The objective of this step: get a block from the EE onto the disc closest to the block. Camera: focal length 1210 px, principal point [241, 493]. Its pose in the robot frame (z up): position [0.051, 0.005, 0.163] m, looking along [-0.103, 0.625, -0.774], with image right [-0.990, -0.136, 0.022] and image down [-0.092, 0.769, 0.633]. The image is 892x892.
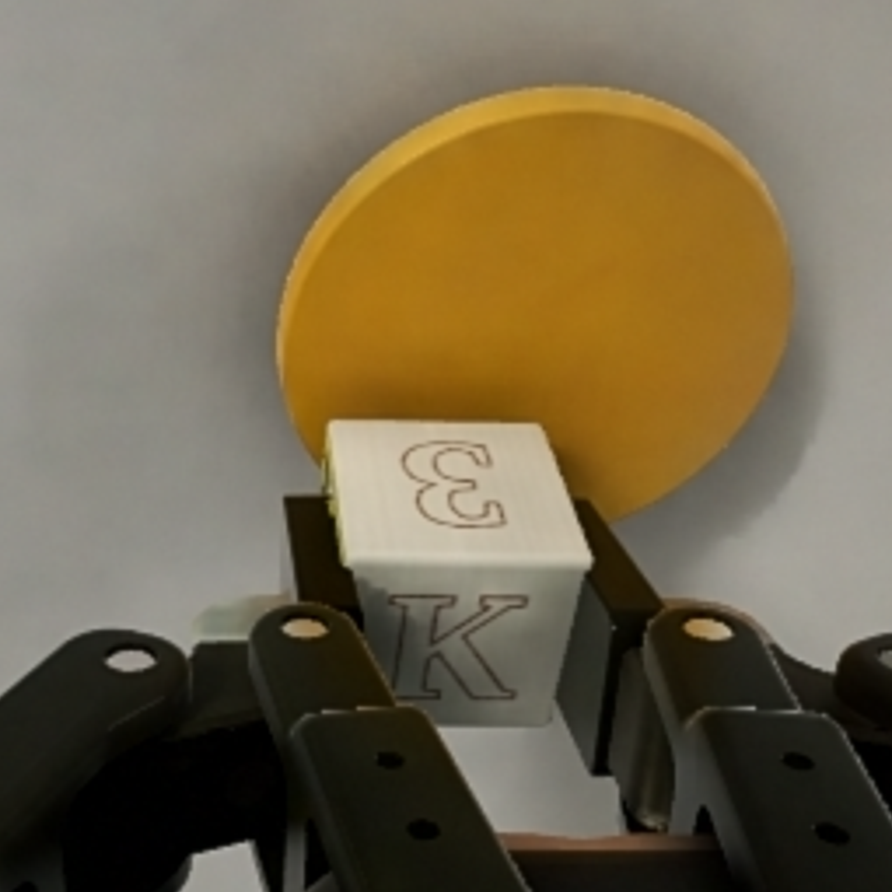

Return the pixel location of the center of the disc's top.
[534, 356]

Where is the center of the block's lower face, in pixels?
[422, 503]

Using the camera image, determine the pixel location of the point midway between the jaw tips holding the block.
[428, 564]

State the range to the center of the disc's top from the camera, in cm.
17.6 cm

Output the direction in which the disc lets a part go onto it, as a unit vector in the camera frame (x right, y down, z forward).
[-0.02, -0.63, 0.77]

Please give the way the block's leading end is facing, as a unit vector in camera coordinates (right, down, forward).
[-0.02, -0.60, 0.80]

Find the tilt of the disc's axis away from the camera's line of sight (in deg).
36°

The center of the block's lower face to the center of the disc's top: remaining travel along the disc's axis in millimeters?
7.2 mm

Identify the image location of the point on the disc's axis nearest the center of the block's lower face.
[545, 385]

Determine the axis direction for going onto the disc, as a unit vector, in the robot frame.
[0.00, 0.00, -1.00]

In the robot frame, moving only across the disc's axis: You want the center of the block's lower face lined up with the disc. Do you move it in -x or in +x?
-x

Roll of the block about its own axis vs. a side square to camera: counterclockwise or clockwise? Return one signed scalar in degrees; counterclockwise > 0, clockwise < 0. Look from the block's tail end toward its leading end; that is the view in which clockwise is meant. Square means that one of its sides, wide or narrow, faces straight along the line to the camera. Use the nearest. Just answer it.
-17

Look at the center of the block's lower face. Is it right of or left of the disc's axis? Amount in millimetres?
left, 21.0 mm

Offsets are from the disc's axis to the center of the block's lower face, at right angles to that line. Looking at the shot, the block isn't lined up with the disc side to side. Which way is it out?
Left

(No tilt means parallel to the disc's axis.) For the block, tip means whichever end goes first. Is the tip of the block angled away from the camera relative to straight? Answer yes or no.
yes

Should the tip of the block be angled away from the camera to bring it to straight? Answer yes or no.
no

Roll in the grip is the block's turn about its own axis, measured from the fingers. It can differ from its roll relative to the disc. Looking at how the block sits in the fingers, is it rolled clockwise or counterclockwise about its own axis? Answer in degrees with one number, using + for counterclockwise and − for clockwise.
-1

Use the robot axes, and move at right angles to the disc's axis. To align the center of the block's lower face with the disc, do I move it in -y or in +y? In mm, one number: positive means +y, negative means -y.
-22.5

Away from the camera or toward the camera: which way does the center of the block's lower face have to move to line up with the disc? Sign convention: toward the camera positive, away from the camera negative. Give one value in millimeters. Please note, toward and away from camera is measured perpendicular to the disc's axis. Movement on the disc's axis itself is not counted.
+14.4

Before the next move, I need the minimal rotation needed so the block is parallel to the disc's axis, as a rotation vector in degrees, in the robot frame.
[-2, -1, 0]

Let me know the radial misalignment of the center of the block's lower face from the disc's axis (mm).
25.5 mm
